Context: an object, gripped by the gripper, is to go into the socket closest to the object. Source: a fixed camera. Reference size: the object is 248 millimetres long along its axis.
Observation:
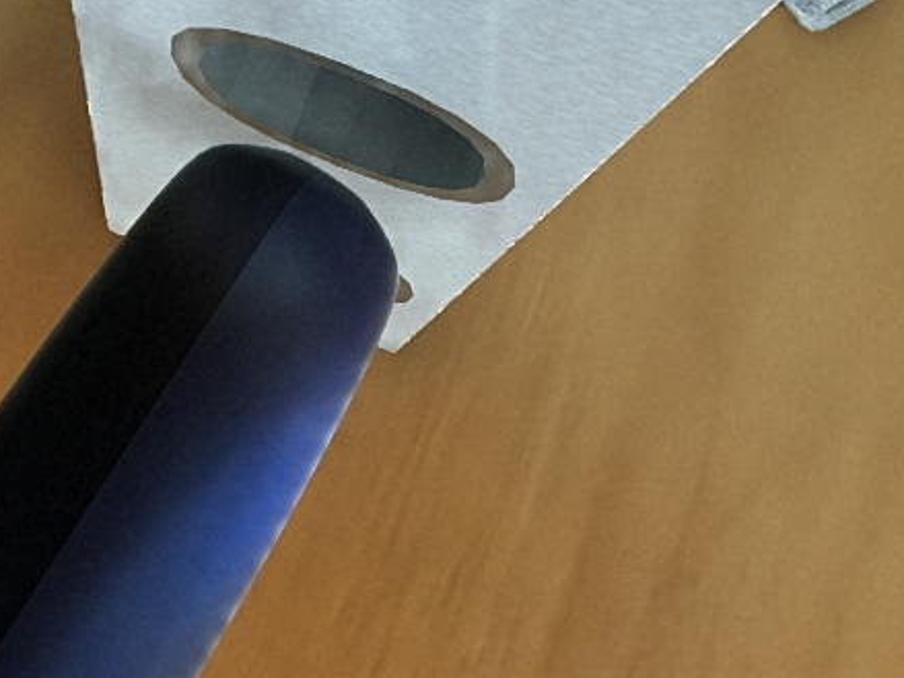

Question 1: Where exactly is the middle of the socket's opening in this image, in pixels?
(338, 119)
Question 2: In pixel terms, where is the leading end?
(321, 180)
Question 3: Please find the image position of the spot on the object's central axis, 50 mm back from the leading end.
(67, 589)
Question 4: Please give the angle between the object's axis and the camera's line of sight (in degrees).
78 deg
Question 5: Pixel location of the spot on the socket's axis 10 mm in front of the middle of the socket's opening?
(305, 202)
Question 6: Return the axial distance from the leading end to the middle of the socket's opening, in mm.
6.0 mm
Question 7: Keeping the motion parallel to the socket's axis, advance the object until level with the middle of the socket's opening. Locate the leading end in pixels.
(340, 133)
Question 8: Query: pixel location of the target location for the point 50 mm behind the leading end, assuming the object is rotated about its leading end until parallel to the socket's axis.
(140, 633)
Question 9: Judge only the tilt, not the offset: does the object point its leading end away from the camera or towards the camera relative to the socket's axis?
towards
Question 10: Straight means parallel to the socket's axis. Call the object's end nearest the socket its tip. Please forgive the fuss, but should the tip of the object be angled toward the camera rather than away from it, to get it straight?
No
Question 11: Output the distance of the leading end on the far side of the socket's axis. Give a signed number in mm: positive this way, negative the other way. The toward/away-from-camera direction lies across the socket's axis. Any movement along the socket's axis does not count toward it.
4.9
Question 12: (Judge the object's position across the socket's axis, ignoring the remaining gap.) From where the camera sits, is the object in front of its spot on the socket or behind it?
behind
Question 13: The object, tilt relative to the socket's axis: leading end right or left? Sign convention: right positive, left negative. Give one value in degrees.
10
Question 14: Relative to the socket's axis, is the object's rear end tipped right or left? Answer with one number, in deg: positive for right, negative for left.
-10
